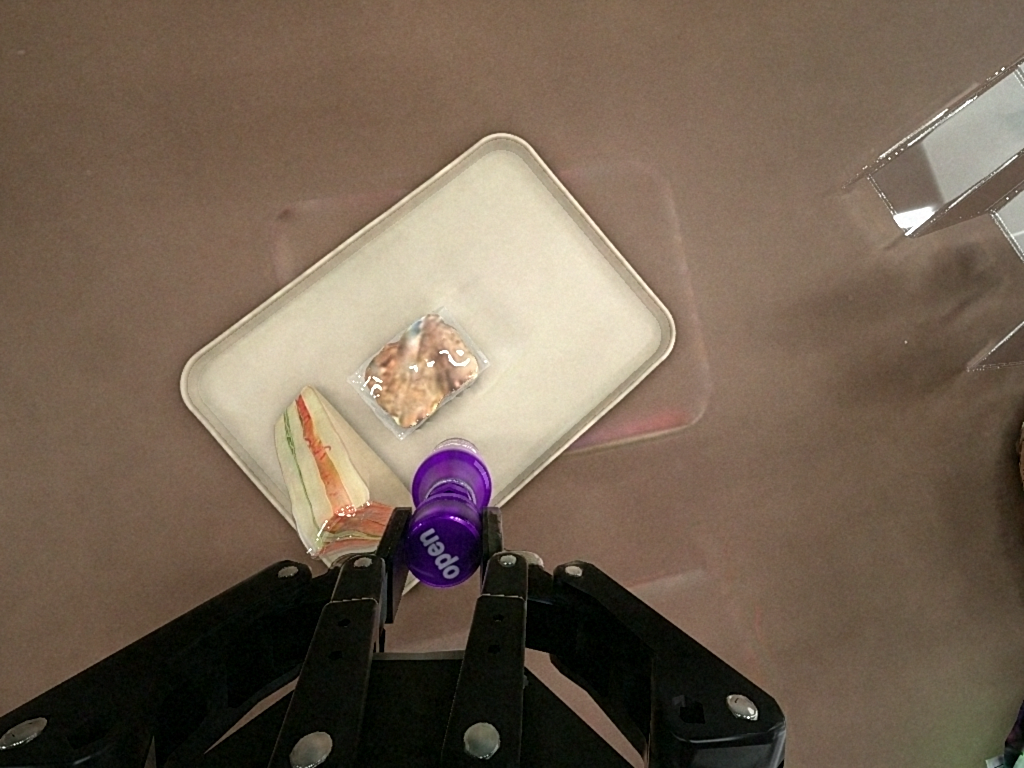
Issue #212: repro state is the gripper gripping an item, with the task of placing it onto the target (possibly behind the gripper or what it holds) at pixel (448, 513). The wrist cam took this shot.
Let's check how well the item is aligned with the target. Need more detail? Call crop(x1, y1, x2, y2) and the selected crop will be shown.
crop(390, 460, 530, 600)
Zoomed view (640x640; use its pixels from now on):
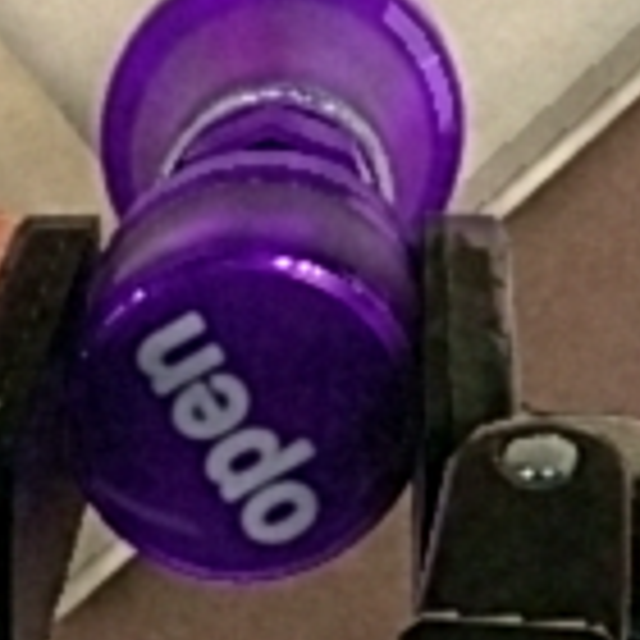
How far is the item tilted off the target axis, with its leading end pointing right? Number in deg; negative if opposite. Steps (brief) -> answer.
Leading end at (263, 314)
10 mm back along its center line: (252, 373)
If it were straight, that would be at (258, 348)
The difference has a component of 5.9 px left
At about 12.7 px/mm, that's 5.9 / 12.7 = 0.5 mm
Its rear end leans asin(0.5 / 10) = 3° that way, so its leading end points right
So: +3
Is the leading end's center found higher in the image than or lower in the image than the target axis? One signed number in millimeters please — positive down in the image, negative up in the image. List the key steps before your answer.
Leading end at (263, 314), target at (269, 243)
Gap along the axis ≈ 32.1 mm
Pushed straight on, it lands at (274, 226)
Its miss has a component of 16.6 px up in the image
Scale that way ≈ 10.02 px/mm
Offset = 16.6 / 10.02 = 1.7 mm
So: -1.7
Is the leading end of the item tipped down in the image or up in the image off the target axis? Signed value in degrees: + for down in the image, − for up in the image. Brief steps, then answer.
Leading end at (263, 314)
10 mm back along its center line: (252, 373)
If it were straight, that would be at (258, 348)
The difference has a component of 25.4 px down in the image
At about 12.85 px/mm, that's 25.4 / 12.85 = 2.0 mm
Its rear end leans asin(2.0 / 10) = 12° that way, so its leading end points up in the image
So: -12
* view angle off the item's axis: 27°
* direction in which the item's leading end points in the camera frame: [-0.07, -0.13, 0.99]
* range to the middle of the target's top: 20.3 cm
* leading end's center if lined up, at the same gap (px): (257, 334)
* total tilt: 12°
